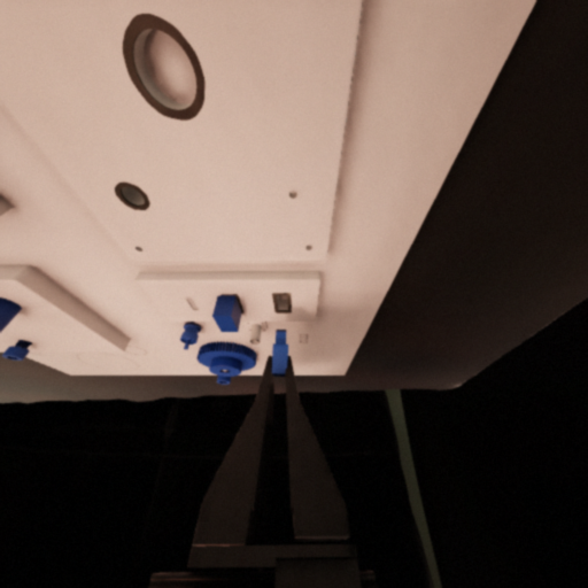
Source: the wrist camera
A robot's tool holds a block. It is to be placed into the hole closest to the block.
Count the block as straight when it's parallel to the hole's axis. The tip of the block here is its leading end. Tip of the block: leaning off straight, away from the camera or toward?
Toward
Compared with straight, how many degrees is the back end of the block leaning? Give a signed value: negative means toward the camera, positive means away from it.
+8°
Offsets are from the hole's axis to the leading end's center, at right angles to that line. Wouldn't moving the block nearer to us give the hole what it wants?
Yes
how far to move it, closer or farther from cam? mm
closer, 5.9 mm
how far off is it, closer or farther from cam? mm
farther, 5.9 mm
